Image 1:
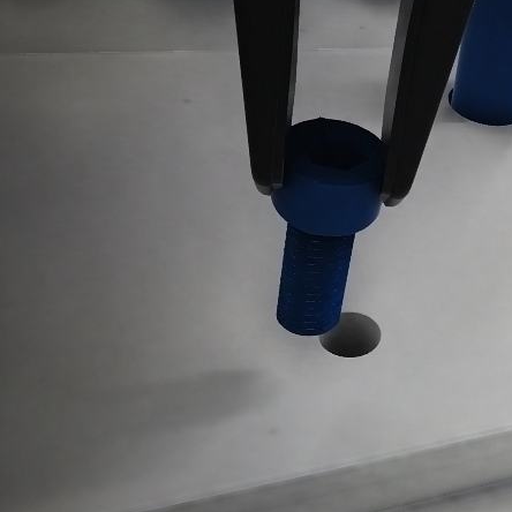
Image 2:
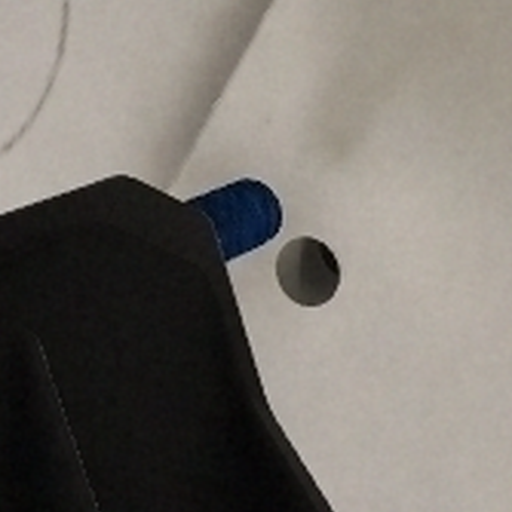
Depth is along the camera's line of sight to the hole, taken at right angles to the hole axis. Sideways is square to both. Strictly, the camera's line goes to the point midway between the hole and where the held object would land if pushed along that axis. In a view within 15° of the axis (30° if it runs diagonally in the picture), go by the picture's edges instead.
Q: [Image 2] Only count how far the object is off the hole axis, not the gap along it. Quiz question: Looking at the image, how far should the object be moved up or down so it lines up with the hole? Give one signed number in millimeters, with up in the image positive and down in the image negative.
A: -10 mm
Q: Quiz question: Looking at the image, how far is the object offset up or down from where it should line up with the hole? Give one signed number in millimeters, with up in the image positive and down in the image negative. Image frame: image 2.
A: +10 mm
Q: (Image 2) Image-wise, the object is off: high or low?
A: High
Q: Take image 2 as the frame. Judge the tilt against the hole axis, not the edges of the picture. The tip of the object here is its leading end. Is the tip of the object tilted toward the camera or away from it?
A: toward
